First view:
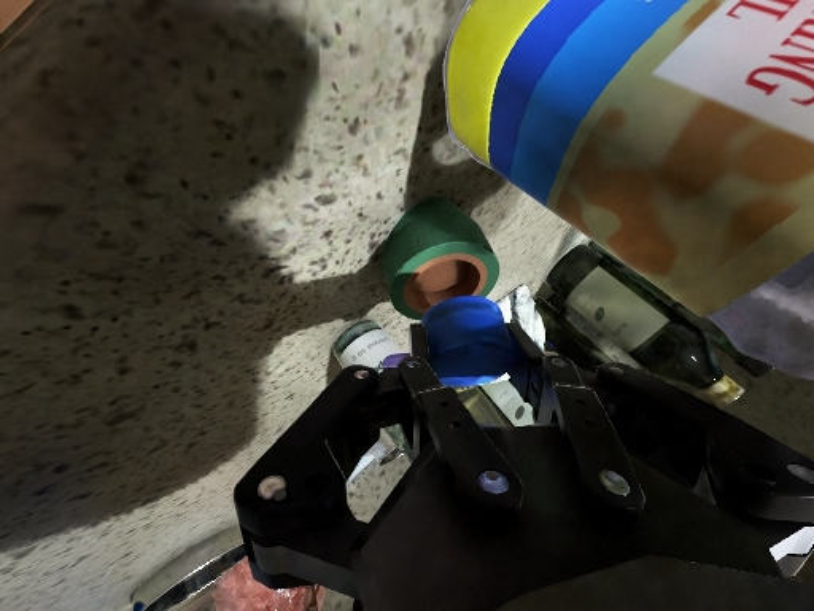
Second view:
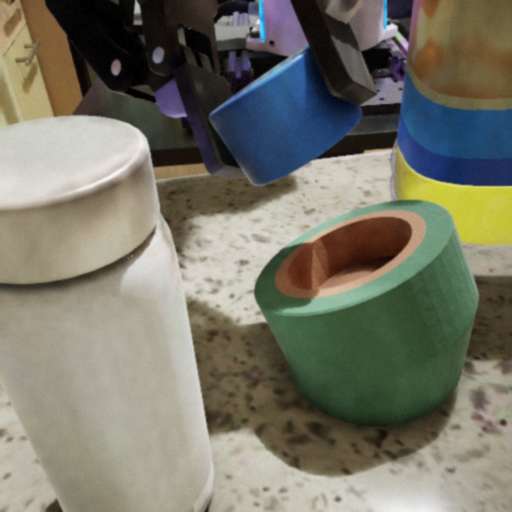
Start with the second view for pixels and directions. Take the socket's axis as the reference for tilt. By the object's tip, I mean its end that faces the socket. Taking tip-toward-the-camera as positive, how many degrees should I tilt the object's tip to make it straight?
-2.0 degrees

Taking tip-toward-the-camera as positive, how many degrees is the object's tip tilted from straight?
2.0 degrees

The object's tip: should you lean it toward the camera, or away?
away

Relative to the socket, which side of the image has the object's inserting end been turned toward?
Right

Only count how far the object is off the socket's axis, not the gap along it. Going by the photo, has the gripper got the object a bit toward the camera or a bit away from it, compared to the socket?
A bit away from the camera, 11 mm.

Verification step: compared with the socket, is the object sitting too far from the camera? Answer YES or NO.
YES
